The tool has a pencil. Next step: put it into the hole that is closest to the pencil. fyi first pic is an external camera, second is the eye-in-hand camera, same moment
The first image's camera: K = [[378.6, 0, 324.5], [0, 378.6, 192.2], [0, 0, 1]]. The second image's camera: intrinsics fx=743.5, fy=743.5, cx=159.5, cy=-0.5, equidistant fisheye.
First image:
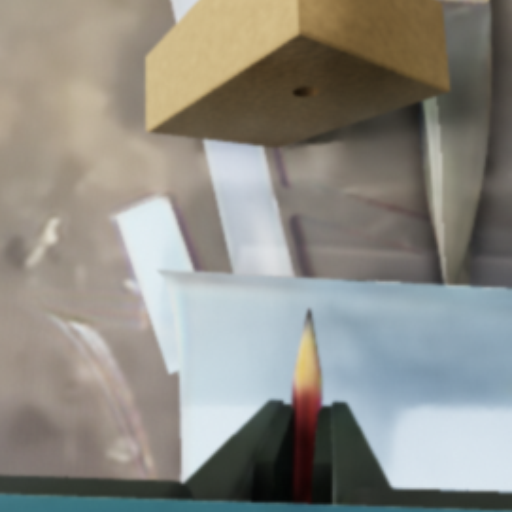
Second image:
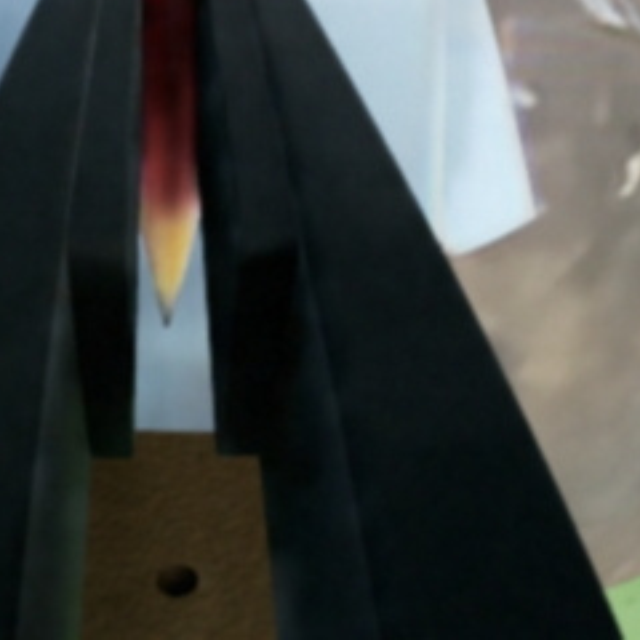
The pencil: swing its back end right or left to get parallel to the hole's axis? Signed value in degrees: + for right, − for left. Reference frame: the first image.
5

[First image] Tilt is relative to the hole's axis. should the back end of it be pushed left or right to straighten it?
right

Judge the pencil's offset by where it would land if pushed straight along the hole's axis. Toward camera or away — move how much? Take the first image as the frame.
2.0 mm toward the camera.

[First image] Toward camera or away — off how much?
2.0 mm away from the camera.

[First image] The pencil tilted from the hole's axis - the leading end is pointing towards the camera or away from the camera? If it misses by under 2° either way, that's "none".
none

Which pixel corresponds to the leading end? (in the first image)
(309, 308)

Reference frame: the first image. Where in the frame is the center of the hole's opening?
(306, 92)

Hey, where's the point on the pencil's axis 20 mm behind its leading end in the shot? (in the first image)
(307, 393)

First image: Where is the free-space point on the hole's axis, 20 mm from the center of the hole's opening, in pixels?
(310, 170)

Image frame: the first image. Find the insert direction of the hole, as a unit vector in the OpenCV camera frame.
[-0.06, -0.99, 0.09]

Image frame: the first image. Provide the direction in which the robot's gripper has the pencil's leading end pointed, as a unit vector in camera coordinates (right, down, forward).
[0.02, -1.00, 0.09]

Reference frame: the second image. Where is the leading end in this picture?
(166, 326)

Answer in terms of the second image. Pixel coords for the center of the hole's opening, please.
(176, 580)

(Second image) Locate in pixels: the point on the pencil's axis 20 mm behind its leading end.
(168, 179)

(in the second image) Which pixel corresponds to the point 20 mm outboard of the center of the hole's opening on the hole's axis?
(168, 510)

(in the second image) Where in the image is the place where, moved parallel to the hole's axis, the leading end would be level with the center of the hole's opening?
(190, 570)

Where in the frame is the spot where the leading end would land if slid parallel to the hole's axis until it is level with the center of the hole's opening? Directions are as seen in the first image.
(297, 95)
